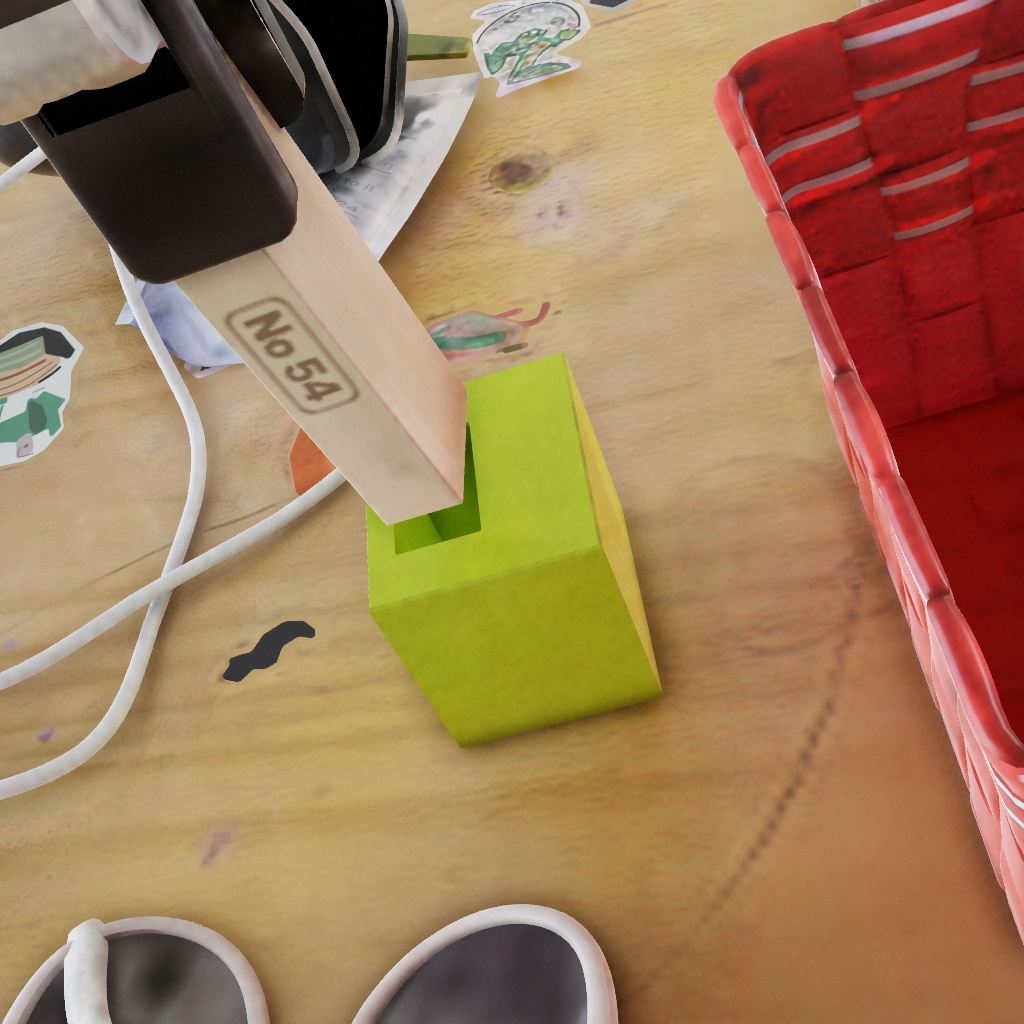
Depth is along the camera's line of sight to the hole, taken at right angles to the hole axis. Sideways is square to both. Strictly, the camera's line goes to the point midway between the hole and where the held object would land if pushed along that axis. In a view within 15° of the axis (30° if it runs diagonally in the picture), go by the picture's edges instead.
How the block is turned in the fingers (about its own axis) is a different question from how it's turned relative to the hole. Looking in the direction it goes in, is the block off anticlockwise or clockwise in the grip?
clockwise
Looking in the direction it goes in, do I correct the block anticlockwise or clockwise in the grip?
anticlockwise
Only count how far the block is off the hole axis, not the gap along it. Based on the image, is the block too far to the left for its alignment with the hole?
No
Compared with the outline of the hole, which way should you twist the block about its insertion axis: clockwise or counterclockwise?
Twist it counterclockwise.
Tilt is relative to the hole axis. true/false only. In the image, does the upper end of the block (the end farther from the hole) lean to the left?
true
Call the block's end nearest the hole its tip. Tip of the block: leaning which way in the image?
Right
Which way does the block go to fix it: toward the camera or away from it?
Away from the camera, 6.4 mm.
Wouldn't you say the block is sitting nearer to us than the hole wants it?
Yes
